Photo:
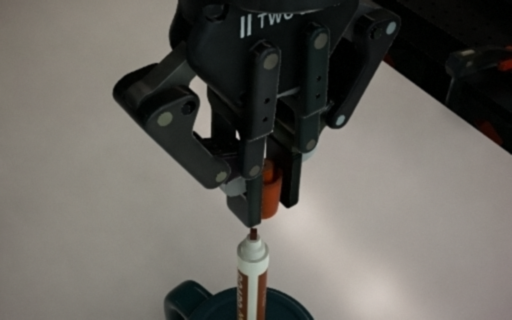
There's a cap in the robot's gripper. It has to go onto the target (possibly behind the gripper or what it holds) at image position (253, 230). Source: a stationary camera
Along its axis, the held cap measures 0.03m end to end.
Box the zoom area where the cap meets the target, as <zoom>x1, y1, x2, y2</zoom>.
<zoom>210, 160, 310, 260</zoom>
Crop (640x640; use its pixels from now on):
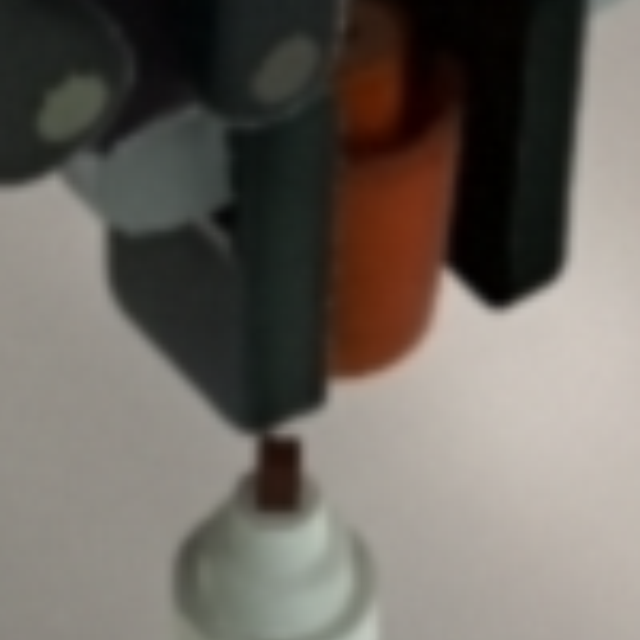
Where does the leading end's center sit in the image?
[325, 297]
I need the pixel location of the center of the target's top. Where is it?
[279, 450]
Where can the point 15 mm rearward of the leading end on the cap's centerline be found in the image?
[332, 170]
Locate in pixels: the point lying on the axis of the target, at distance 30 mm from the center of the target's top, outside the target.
[286, 203]
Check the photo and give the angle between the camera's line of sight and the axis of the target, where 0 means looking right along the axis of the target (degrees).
40
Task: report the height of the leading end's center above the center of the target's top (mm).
15.4
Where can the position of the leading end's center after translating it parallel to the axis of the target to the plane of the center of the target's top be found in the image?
[320, 420]
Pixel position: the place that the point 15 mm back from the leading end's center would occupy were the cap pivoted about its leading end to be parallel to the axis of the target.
[330, 169]
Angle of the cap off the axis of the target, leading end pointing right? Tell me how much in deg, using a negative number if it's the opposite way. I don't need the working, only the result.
-1
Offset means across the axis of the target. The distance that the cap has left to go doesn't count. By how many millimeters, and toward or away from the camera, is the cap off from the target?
3.4 mm away from the camera.
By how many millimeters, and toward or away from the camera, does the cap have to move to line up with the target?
3.4 mm toward the camera.
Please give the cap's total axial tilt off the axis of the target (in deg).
1
